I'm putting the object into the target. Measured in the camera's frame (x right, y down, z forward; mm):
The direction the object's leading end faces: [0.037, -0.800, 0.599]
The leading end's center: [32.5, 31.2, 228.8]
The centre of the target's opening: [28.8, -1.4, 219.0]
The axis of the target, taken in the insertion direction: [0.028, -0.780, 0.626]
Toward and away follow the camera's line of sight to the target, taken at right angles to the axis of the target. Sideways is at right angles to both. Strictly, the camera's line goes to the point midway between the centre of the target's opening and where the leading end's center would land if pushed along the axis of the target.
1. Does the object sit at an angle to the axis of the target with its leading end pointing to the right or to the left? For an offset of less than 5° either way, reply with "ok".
ok
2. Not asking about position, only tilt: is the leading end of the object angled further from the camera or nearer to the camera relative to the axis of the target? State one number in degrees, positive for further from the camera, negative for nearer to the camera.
-2
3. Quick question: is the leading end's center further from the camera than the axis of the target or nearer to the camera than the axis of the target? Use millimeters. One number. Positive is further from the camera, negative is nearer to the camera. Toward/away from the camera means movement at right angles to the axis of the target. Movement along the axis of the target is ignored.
28.3
